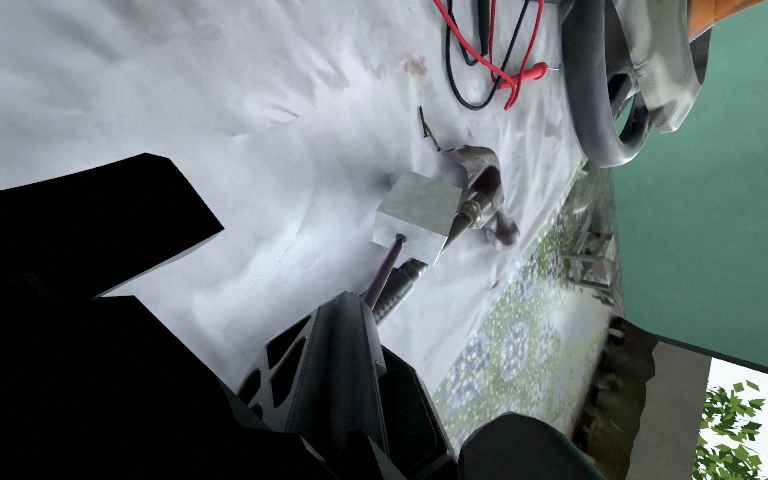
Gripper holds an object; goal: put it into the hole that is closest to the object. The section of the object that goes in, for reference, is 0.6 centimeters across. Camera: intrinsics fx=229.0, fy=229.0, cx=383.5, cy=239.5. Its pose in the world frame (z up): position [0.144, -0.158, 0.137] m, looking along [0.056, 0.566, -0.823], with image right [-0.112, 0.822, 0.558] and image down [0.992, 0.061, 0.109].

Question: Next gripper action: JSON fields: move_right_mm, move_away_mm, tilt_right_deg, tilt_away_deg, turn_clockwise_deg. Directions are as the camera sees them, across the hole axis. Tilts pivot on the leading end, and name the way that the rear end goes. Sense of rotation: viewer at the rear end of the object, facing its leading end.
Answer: {"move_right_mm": 0.1, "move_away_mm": -0.2, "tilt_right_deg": 0, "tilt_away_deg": -3, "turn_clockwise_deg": 0}

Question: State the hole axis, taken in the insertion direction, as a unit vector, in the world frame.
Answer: [-0.65, 0.65, -0.40]

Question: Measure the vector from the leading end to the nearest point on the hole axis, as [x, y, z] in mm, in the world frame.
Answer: [-0.1, 0.0, 0.1]
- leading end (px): (400, 239)
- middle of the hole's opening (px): (400, 238)
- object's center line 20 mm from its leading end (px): (385, 268)
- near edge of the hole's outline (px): (402, 234)
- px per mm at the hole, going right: 1.9
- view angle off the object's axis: 50°
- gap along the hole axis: 1.1 mm
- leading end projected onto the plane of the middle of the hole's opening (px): (400, 238)
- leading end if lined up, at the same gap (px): (400, 239)
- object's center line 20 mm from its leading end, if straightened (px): (385, 266)
